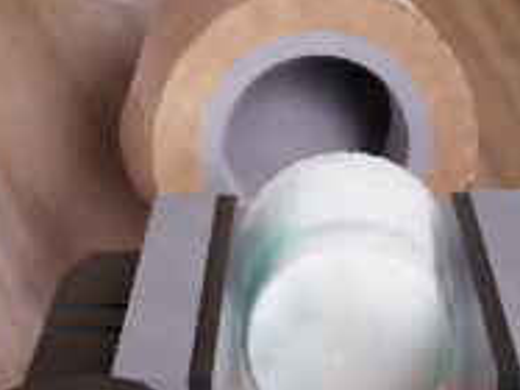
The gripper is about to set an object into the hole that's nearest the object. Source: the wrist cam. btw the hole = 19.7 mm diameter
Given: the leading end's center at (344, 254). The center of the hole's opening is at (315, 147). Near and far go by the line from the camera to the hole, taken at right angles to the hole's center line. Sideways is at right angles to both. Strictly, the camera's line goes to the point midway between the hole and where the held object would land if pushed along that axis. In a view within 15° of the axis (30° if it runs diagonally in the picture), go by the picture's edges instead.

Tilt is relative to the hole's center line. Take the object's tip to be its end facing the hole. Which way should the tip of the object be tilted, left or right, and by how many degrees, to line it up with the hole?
Left, 6.6 degrees
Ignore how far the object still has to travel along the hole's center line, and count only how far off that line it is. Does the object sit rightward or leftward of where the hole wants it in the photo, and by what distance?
Leftward, 1.5 mm
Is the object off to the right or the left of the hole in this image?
The left
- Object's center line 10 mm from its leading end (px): (346, 298)
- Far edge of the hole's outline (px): (350, 230)
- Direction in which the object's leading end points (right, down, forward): [-0.03, -0.24, 0.97]
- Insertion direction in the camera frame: [-0.15, -0.21, 0.97]
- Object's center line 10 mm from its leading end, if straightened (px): (360, 295)
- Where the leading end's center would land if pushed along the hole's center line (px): (301, 150)
